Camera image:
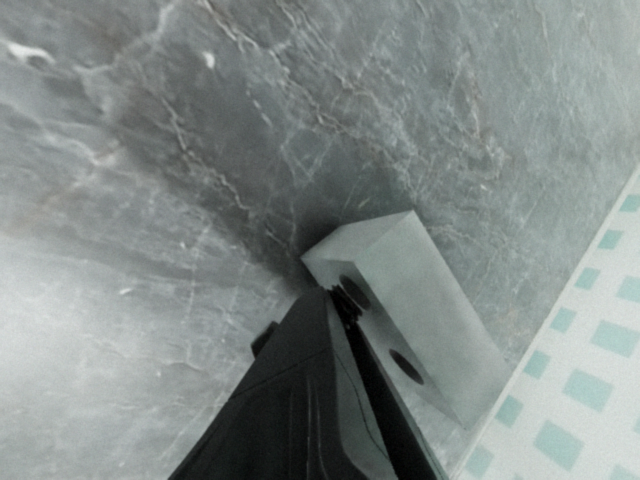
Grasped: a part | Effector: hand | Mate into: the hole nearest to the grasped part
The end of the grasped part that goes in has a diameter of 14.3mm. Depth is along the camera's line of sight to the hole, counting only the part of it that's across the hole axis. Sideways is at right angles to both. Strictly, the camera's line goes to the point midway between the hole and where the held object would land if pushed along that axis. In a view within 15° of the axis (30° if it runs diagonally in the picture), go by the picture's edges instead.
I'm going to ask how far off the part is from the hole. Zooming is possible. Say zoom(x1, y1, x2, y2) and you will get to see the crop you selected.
zoom(320, 240, 420, 340)
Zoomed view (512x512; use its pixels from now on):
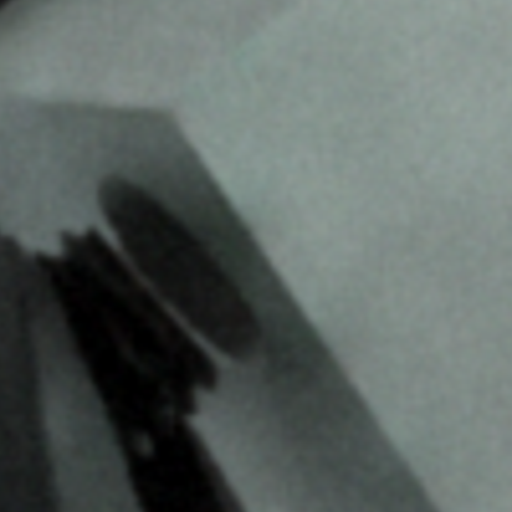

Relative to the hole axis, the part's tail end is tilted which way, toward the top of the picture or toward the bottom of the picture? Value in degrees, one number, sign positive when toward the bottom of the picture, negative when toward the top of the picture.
0.5

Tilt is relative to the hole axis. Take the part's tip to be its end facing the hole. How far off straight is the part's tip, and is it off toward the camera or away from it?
15.2°, toward the camera

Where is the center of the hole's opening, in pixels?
(178, 270)

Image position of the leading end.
(157, 297)

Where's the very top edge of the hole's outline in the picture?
(98, 179)

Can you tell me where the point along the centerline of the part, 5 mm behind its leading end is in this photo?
(99, 349)
